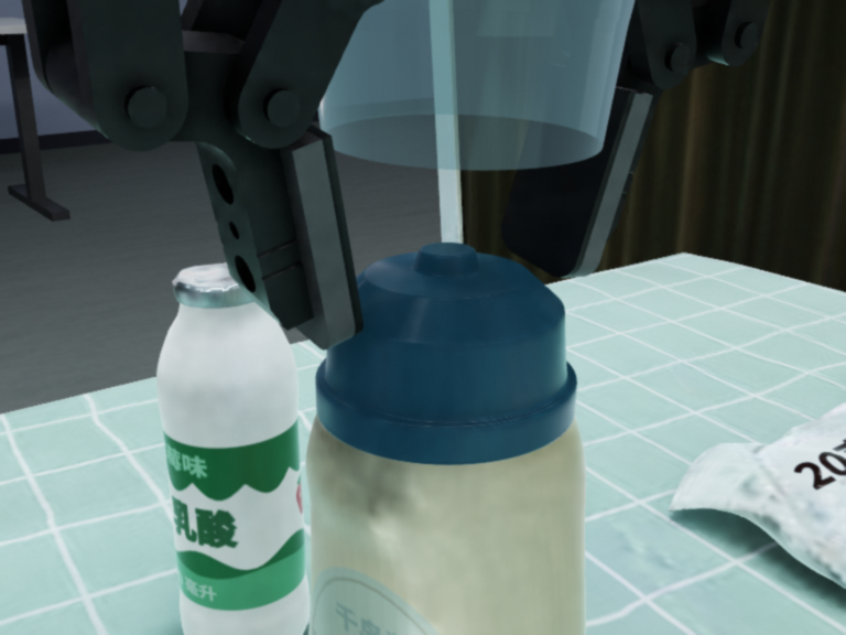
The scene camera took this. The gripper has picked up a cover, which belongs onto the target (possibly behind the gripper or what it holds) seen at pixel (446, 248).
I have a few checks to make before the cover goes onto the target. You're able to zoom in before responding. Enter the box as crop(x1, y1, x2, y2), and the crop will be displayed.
crop(220, 0, 680, 460)
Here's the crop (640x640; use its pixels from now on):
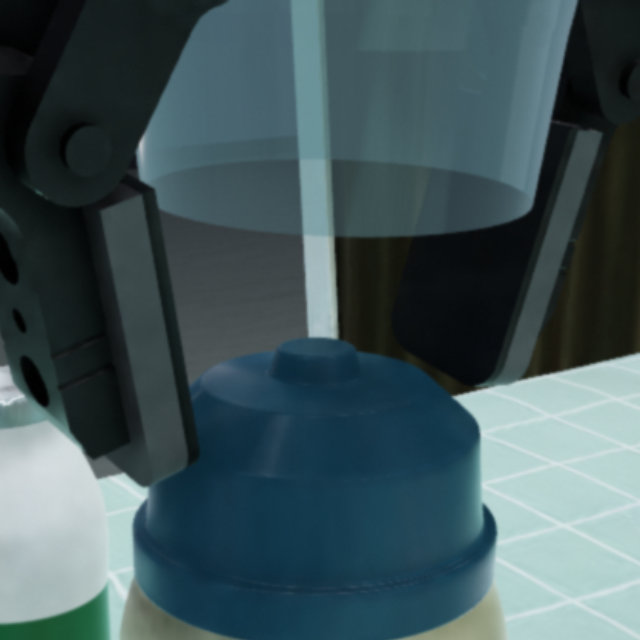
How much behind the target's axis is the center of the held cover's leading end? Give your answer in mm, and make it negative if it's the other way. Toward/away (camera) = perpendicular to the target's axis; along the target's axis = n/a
0
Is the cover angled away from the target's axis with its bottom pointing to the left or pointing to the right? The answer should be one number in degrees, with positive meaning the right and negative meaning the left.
-2
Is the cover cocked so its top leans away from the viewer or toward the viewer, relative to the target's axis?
Toward
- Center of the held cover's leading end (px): (336, 193)
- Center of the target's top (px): (314, 346)
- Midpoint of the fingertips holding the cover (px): (302, 408)
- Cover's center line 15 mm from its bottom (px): (341, 67)
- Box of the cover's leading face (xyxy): [140, 159, 534, 238]
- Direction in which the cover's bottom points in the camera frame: [-0.02, 0.93, 0.37]
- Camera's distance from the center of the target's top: 17.6 cm
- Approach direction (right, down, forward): [0.01, 0.94, 0.33]
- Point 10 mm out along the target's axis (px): (314, 269)
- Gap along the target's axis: 20 mm
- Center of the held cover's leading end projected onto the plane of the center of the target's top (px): (335, 347)
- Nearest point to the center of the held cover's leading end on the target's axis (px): (314, 192)
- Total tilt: 3 degrees
